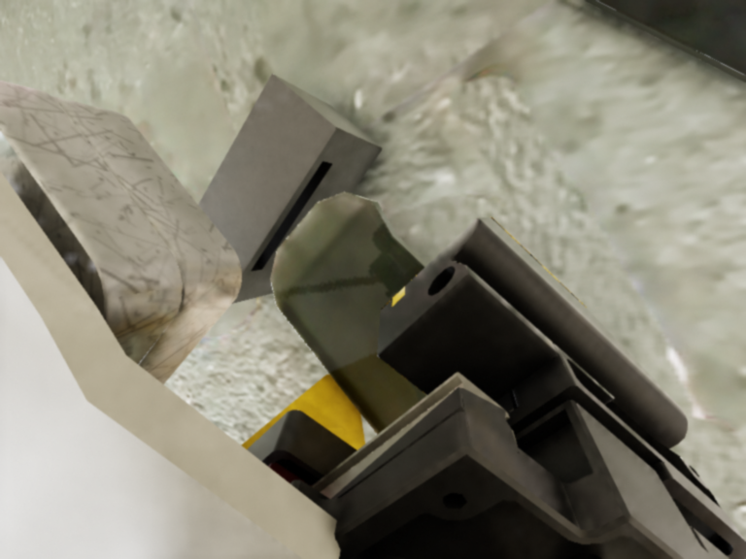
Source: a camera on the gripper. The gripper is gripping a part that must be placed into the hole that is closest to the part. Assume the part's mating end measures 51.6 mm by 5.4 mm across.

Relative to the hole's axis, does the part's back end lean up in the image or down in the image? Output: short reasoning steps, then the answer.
Leading end at (298, 227)
30 mm back along its center line: (348, 285)
If it were straight, that would be at (354, 279)
The difference has a component of 7.9 px down in the image
At about 2.74 px/mm, that's 7.9 / 2.74 = 2.9 mm
Its back end leans asin(2.9 / 30) = 6° that way, so its leading end points up in the image
Answer: down

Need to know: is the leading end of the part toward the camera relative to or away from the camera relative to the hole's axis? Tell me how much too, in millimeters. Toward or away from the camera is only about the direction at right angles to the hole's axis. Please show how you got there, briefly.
Leading end at (298, 227), hole at (290, 219)
Gap along the axis ≈ 7.1 mm
Pushed straight in, it lands at (285, 215)
Its miss has a component of 6.0 px toward the camera
Scale that way ≈ 1.15 px/mm
Offset = 6.0 / 1.15 = 5.2 mm
Answer: toward, 5.2 mm

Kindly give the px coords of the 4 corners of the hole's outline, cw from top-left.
(322, 161), (332, 163), (262, 269), (250, 271)

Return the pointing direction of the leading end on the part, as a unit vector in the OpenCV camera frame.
[-0.65, -0.73, 0.20]
